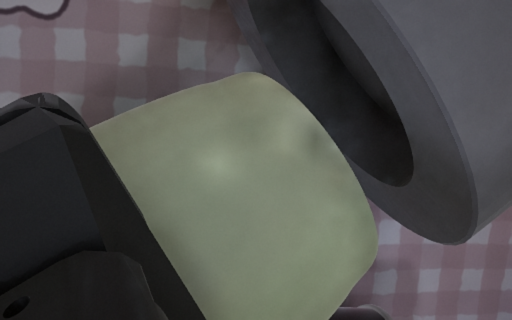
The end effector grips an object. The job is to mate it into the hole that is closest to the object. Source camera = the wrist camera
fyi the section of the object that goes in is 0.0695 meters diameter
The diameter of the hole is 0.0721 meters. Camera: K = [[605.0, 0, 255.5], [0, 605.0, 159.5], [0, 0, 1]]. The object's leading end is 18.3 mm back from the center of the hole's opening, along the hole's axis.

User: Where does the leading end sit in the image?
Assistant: (305, 168)
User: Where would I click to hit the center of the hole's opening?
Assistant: (322, 79)
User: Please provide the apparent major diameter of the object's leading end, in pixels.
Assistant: 228
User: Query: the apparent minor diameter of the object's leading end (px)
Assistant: 70
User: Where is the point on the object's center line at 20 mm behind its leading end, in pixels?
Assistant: (244, 209)
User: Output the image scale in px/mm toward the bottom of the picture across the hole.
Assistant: 3.7
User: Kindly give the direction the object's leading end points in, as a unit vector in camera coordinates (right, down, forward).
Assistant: [0.81, -0.53, 0.25]
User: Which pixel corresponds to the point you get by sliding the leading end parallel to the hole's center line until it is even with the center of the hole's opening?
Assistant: (359, 128)
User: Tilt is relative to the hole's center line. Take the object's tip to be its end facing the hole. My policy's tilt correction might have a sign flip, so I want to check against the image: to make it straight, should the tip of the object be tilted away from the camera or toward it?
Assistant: The tip should be tilted toward the camera.
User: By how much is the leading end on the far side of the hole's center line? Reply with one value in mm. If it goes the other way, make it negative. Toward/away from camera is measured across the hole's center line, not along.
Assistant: -0.5
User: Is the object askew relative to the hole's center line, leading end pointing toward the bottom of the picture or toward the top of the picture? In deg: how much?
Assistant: 2.9° down
